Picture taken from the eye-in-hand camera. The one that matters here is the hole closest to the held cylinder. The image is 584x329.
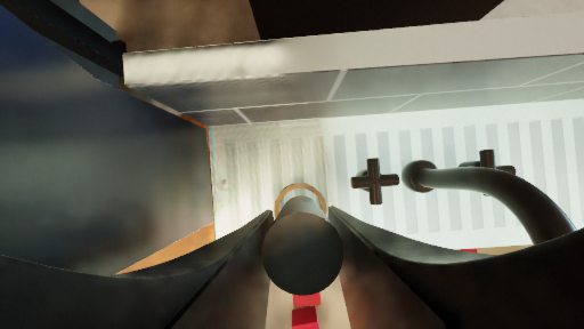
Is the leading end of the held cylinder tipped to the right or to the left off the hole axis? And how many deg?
right, 1.8°

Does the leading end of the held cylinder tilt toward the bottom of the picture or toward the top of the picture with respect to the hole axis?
down

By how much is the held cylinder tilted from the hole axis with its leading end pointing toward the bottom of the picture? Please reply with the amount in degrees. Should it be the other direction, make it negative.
2.9

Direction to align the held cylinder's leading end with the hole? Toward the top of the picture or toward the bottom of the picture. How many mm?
up, 2.5 mm

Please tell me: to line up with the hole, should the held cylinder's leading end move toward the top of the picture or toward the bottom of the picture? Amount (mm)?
up, 2.5 mm

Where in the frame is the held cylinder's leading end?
(301, 215)

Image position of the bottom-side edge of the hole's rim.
(300, 231)

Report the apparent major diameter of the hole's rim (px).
43 px

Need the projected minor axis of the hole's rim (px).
42 px

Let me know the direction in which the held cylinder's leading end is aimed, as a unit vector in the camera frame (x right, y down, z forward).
[0.03, 0.07, 1.00]

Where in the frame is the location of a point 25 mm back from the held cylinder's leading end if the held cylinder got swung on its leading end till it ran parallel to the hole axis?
(302, 223)

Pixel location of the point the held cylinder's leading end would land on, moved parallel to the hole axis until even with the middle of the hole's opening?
(300, 213)
